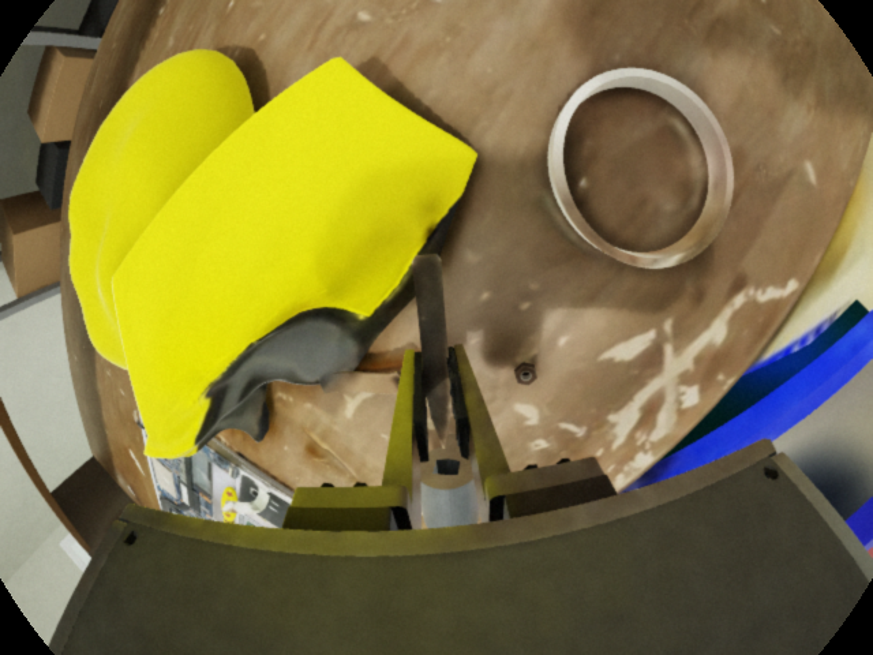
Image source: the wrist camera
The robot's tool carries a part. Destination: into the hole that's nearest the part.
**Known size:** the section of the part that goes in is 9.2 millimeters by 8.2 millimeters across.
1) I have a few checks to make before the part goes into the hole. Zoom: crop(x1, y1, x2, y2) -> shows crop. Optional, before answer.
crop(380, 350, 520, 490)
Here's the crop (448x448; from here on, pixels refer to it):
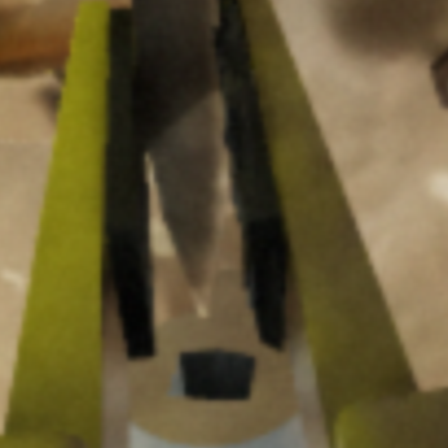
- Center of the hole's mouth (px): [213, 374]
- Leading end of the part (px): [201, 296]
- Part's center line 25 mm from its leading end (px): [193, 203]
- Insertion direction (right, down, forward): [0.08, 0.93, 0.35]
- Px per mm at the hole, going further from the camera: 3.9
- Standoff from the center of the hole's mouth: 17 mm
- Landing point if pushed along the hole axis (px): [209, 367]
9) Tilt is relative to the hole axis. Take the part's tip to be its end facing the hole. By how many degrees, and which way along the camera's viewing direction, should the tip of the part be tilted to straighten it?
16° toward the camera
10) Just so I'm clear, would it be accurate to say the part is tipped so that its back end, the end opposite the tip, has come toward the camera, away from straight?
Yes
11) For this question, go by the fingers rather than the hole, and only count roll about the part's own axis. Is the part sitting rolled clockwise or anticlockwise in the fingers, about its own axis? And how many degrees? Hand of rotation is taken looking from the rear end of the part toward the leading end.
Hard to tell from this view: somewhere between 20° clockwise and 9° anticlockwise. I'd look again from closer, or from another side.
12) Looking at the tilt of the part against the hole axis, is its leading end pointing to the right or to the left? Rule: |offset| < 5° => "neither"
neither
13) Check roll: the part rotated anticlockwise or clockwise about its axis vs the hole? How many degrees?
Can't tell exactly from this view: probably between 6° clockwise and 24° anticlockwise. A closer look or another angle would help.
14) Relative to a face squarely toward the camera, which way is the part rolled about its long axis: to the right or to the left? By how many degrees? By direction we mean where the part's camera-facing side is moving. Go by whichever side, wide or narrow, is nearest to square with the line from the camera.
Unclear from this view: probably between 25° left and 4° right. A closer look or another angle would help.
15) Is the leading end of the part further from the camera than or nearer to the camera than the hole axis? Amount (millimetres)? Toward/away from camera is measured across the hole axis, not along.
Further, 2 mm
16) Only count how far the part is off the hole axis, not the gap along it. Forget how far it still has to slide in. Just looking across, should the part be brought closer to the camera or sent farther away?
closer
